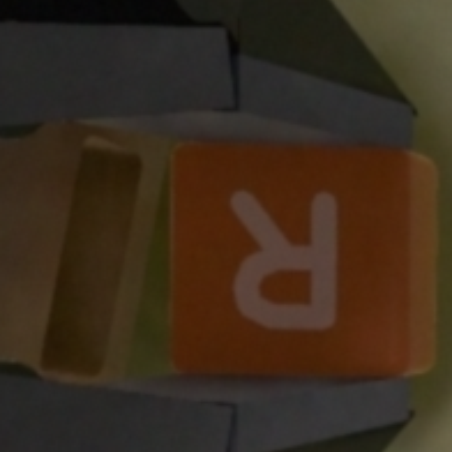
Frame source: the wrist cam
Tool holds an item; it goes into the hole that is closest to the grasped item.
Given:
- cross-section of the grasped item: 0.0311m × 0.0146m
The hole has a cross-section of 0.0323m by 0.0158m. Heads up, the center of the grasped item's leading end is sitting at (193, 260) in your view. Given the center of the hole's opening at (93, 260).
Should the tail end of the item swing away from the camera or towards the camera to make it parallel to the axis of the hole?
Away
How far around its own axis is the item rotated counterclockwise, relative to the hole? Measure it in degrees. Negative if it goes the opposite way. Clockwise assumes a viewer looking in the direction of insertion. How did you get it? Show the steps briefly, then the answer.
Across its leading end, its midline runs from (192, 371) to (193, 148)
Matched to the hole, that would run from (188, 372) to (198, 149)
So it's rolled about 4° counterclockwise
So: 4
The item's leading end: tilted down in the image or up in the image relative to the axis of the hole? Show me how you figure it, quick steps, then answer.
Leading end at (193, 260)
30 mm back along its center line: (415, 263)
If it were straight, that would be at (417, 294)
The difference has a component of 29.7 px up in the image
At about 7.15 px/mm, that's 29.7 / 7.15 = 4.2 mm
Its tail end leans asin(4.2 / 30) = 8° that way, so its leading end points down in the image
So: Down
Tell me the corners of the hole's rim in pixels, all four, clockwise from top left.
(85, 132), (144, 156), (101, 377), (36, 376)
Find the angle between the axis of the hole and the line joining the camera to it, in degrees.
63°
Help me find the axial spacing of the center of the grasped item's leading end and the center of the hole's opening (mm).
12.8 mm
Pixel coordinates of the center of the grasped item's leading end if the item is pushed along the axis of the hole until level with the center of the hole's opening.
(94, 245)
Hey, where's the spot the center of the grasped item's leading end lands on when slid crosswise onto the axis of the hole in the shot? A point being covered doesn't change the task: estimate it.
(192, 275)
